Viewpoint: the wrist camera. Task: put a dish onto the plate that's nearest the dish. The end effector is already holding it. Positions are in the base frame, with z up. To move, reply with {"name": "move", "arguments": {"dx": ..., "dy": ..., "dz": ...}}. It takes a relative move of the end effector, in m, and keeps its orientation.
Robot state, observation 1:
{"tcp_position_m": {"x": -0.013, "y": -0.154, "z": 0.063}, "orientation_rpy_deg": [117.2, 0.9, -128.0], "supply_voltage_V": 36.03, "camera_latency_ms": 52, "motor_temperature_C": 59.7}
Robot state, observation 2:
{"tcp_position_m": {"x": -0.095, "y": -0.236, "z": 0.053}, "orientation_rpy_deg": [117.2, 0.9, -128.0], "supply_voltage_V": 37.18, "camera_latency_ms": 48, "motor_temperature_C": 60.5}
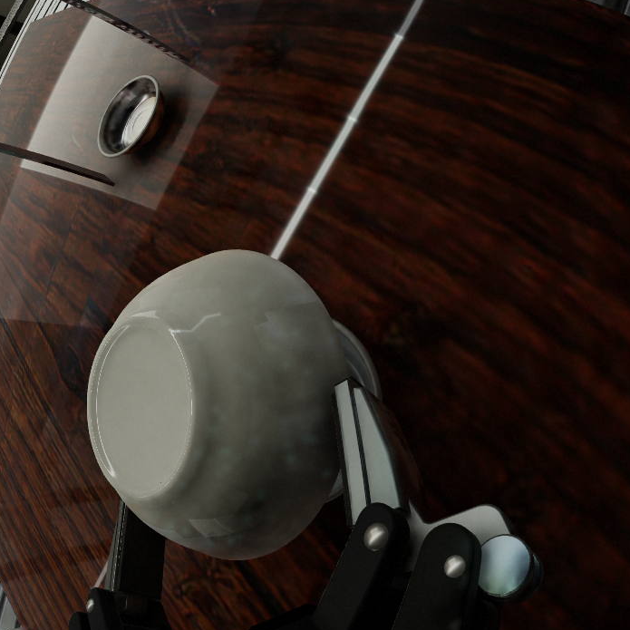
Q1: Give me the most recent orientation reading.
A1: [117.2, 0.9, -128.0]
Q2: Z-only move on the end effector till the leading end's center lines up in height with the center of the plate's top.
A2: {"name": "move", "arguments": {"dx": 0.000, "dy": 0.000, "dz": -0.036}}
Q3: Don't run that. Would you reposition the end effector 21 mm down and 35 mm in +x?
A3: {"name": "move", "arguments": {"dx": 0.035, "dy": 0.000, "dz": -0.021}}
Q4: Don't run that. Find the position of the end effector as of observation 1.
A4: {"x": -0.013, "y": -0.154, "z": 0.063}
